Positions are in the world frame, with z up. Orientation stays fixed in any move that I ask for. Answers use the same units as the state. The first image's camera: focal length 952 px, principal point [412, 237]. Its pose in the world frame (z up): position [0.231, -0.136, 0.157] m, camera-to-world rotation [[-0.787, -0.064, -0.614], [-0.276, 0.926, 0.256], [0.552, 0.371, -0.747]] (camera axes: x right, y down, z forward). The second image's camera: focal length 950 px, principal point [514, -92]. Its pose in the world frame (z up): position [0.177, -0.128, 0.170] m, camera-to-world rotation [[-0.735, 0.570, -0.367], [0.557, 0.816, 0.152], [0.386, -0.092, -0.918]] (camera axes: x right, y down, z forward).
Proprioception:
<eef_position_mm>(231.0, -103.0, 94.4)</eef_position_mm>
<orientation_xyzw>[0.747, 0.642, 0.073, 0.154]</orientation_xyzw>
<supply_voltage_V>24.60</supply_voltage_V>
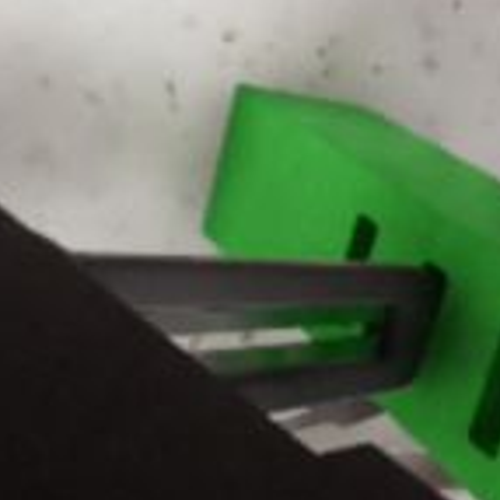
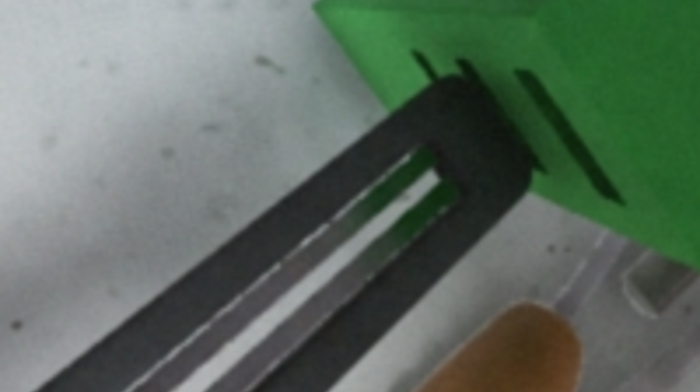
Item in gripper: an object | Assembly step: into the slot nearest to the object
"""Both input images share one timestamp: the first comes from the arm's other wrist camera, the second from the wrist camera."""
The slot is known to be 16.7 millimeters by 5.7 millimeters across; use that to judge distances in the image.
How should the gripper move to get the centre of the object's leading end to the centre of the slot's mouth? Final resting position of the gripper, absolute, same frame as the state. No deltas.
(229.9, -102.9, 94.1)

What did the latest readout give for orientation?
[0.747, 0.642, 0.073, 0.154]
